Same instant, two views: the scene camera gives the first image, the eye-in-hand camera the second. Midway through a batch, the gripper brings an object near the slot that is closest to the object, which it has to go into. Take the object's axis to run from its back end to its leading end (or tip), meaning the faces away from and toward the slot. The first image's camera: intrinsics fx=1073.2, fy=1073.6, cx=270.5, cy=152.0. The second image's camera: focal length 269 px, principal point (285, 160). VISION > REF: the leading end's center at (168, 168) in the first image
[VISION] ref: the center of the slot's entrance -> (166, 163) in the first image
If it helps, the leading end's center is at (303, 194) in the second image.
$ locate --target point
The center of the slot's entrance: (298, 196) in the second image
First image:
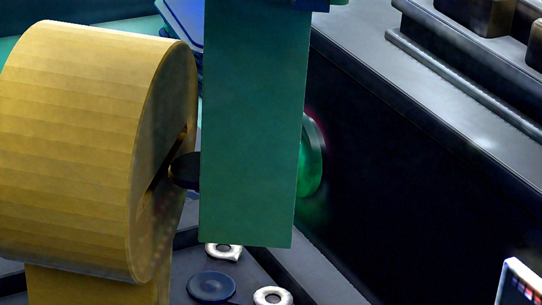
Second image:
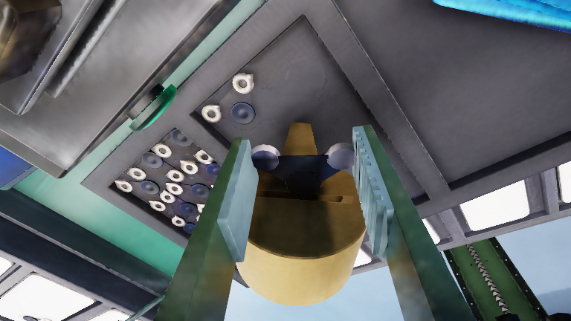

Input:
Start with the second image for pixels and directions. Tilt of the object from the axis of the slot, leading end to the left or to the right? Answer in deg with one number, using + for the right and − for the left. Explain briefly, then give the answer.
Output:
Leading end at (303, 194)
30 mm back along its center line: (303, 147)
If it were straight, that would be at (309, 144)
The difference has a component of 5.6 px to the left
At about 2.34 px/mm, that's 5.6 / 2.34 = 2.4 mm
Its back end leans asin(2.4 / 30) = 5° that way, so its leading end points to the right
Answer: 5
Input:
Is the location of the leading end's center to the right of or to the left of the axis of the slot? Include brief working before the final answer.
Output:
Leading end at (303, 194), slot at (298, 196)
Gap along the axis ≈ 1.3 mm
Pushed straight in, it lands at (303, 196)
Its miss has a component of 4.9 px to the right
Scale that way ≈ 2.0 px/mm
Offset = 4.9 / 2.0 = 2.4 mm
Answer: right
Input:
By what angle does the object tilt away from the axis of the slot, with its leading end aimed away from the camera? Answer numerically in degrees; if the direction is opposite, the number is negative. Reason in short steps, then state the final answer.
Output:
If it were straight, the object would be seen about 46° from end-on
It's seen about 42° from end-on
Its back end leans 46 - 42 = 4° nearer to the camera, so its leading end points further from the camera
Answer: 4
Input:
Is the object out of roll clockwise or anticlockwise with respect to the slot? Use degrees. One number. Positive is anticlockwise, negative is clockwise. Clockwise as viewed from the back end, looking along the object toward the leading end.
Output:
1
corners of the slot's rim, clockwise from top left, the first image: (187, 120), (187, 133), (142, 210), (142, 196)
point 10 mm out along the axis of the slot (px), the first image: (200, 168)
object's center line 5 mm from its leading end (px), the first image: (185, 169)
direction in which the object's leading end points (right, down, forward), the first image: [-0.99, -0.06, 0.11]
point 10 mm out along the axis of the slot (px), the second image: (300, 181)
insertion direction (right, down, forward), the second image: [-0.04, 0.80, 0.60]
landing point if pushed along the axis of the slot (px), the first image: (163, 167)
